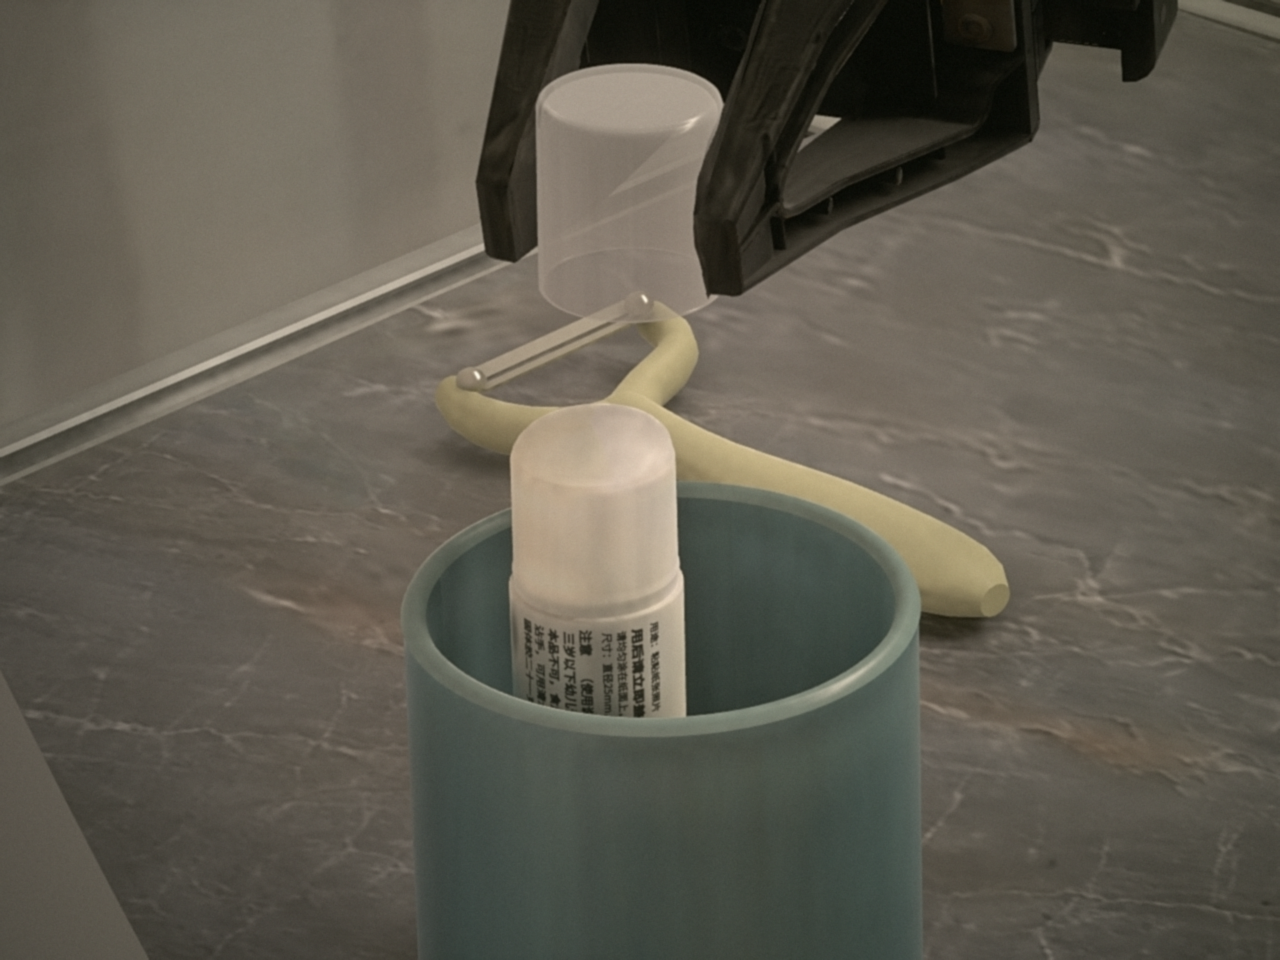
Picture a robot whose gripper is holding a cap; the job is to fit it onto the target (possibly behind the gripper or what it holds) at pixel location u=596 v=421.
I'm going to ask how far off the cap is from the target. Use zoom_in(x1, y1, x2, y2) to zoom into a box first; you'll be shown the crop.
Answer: zoom_in(400, 0, 1080, 680)
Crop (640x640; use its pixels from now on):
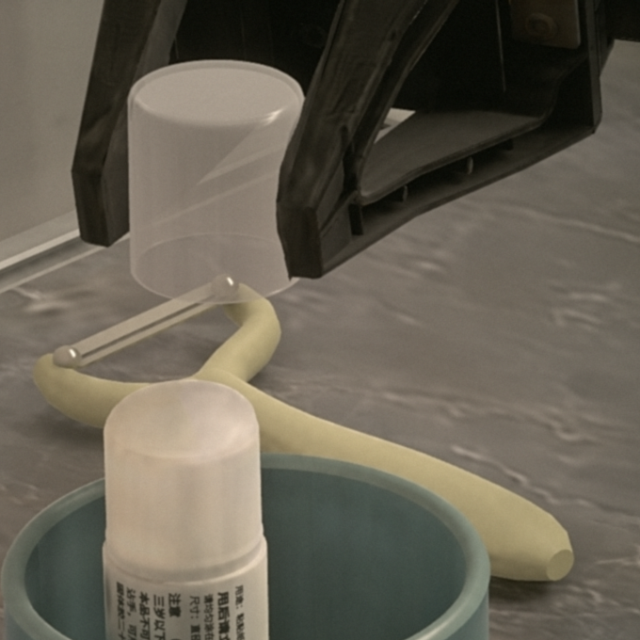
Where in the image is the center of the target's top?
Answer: [185, 396]
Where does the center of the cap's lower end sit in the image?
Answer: [217, 267]
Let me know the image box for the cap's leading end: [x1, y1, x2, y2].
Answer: [131, 232, 304, 304]
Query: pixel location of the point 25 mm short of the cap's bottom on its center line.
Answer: [215, 108]
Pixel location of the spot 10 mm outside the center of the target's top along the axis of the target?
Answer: [183, 336]
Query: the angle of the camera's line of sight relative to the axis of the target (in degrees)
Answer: 64°
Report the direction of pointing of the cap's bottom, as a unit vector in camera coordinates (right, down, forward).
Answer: [0.01, 0.89, 0.45]
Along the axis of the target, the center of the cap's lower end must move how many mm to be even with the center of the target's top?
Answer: 24.1 mm
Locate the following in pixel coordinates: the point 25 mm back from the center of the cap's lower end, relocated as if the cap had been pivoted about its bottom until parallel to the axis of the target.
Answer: [212, 109]
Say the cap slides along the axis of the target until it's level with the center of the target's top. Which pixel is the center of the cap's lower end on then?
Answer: [222, 415]
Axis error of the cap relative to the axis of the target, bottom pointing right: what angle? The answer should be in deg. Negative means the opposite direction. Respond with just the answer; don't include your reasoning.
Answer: -1
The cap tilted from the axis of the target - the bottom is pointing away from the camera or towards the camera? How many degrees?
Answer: 0°
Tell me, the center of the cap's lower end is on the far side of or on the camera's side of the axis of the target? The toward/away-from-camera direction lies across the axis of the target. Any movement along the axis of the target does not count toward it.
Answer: camera's side
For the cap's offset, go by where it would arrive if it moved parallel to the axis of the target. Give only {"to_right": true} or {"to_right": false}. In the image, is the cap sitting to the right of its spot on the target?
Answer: {"to_right": true}
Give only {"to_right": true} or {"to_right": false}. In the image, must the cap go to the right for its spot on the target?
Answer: {"to_right": false}
